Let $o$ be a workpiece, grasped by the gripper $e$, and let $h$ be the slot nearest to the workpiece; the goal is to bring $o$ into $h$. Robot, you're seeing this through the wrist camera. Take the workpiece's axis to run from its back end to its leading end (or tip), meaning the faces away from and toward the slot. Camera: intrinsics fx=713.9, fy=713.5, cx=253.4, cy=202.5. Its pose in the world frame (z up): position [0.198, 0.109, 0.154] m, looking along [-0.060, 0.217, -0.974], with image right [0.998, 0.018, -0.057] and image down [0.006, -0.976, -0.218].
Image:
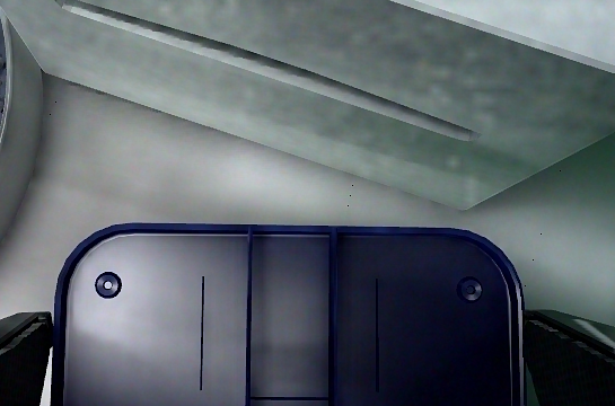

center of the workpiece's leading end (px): (289, 224)
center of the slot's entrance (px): (265, 66)
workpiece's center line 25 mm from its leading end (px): (289, 394)

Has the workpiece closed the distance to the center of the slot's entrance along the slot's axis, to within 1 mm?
no
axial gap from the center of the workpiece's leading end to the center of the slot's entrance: 23.0 mm
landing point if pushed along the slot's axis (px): (334, 87)
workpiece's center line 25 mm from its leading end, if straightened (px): (237, 387)
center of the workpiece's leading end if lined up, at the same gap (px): (218, 202)

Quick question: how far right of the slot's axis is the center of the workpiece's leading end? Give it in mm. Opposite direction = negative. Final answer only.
11.3

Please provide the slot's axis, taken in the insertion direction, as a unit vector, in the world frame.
[0.30, 0.96, 0.00]

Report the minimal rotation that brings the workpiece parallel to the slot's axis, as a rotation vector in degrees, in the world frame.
[-7, 2, -17]

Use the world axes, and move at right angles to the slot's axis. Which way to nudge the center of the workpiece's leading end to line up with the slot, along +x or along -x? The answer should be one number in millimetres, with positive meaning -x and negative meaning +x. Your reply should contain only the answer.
10.8

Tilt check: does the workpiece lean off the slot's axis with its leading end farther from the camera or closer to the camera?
closer

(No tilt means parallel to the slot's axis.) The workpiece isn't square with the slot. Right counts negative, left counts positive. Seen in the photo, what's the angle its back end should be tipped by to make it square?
18°

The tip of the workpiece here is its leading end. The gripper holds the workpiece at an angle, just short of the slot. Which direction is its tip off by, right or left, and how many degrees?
Left, 18 degrees

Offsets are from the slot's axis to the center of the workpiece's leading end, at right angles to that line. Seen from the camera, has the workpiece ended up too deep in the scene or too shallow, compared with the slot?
Too shallow
